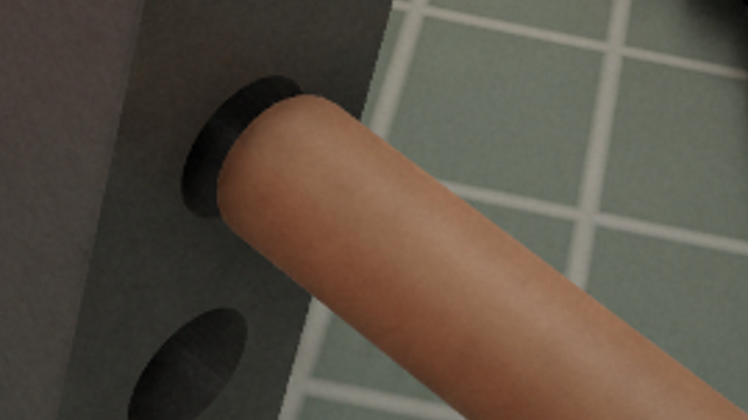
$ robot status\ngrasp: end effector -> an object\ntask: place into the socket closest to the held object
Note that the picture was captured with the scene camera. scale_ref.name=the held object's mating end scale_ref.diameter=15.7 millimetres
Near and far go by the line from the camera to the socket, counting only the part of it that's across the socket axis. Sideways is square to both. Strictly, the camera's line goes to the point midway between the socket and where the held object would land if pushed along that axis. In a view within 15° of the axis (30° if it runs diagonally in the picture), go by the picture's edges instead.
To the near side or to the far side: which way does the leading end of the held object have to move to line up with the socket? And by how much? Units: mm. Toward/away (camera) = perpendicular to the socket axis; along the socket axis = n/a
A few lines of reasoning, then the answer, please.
Leading end at [259, 147], socket at [244, 147]
Gap along the axis ≈ 2.3 mm
Pushed straight in, it lands at [244, 135]
Its miss has a component of 7.6 px to the near side
Scale that way ≈ 5.4 px/mm
Offset = 7.6 / 5.4 = 1.4 mm
Final answer: Far side, 1.4 mm

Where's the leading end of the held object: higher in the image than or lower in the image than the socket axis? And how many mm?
Higher, 0.9 mm

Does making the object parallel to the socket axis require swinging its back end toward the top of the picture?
Yes

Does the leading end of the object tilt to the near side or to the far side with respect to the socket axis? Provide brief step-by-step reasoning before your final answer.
If it were straight, the object would be seen about 58° from end-on
It's seen about 63° from end-on
Its back end leans 63 - 58 = 5° to the far side, so its leading end points to the near side
Final answer: Near side
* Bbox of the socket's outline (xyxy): [181, 75, 304, 218]
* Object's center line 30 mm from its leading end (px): [487, 325]
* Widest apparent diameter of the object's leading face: 145 px
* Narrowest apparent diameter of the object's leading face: 65 px
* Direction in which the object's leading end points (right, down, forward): [-0.78, -0.51, 0.37]
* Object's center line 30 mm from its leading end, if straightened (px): [485, 311]
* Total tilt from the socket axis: 5°
